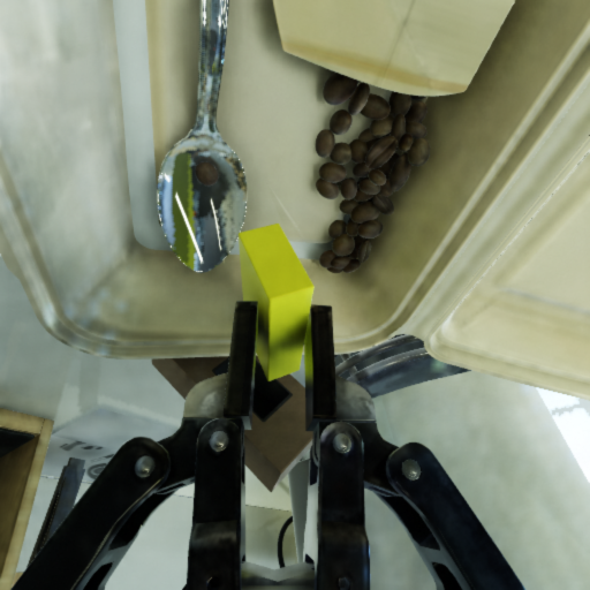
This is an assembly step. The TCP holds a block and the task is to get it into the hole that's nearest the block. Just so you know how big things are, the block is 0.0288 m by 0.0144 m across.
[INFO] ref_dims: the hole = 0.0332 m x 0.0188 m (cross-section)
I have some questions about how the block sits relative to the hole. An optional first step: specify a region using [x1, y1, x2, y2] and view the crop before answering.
[50, 180, 360, 490]
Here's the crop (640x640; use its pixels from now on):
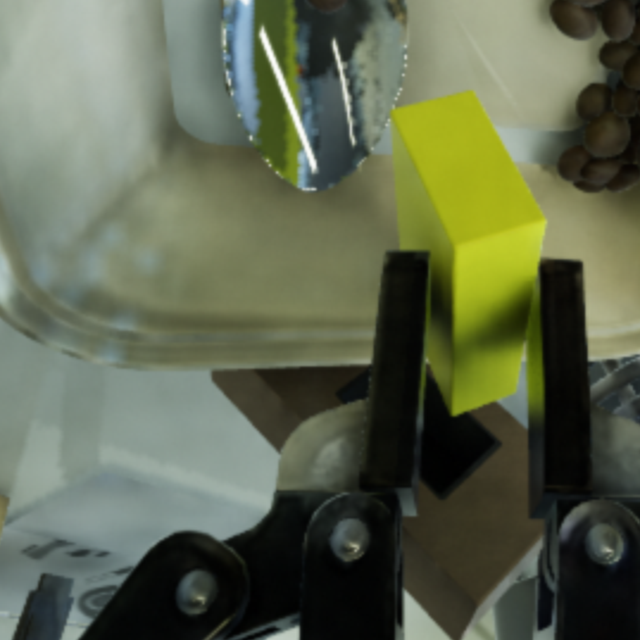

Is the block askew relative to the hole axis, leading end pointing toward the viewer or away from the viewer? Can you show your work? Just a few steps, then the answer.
Leading end at (458, 346)
50 mm back along its center line: (463, 197)
If it were straight, that would be at (504, 177)
The difference has a component of 26.2 px toward the viewer
At about 4.33 px/mm, that's 26.2 / 4.33 = 6.1 mm
Its back end leans asin(6.1 / 50) = 7° that way, so its leading end points away from the viewer
=> Away

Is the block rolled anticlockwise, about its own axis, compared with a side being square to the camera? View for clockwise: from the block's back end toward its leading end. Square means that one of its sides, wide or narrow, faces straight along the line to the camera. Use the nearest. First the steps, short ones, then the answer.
Across its leading end, its midline runs from (425, 357) to (489, 335)
Square to the camera, that would run from (423, 345) to (492, 347)
So it's rolled about 23° anticlockwise
=> Yes

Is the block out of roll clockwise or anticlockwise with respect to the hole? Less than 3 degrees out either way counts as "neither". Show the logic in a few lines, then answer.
Across its leading end, its midline runs from (425, 357) to (489, 335)
Matched to the hole, that would run from (433, 368) to (481, 325)
So it's rolled about 24° clockwise
=> Clockwise

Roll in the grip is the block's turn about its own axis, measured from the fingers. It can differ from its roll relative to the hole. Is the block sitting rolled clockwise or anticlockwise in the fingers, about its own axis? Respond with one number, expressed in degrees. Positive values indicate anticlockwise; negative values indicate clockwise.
23

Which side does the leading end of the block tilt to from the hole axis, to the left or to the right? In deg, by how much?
Right, 6 degrees

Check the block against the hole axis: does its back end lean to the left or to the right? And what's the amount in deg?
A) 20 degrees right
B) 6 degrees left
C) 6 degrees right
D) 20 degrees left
B

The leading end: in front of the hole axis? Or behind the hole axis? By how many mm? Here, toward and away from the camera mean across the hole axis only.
Behind, 2.6 mm

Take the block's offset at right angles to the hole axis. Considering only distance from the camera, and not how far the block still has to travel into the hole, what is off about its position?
It is too far from the camera
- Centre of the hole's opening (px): (418, 418)
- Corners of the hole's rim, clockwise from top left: (340, 395), (399, 351), (496, 442), (440, 495)
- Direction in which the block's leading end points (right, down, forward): [-0.07, 0.58, 0.81]
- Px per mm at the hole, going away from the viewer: 3.9
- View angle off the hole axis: 29 degrees
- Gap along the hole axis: 29.1 mm
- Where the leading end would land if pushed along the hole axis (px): (439, 414)
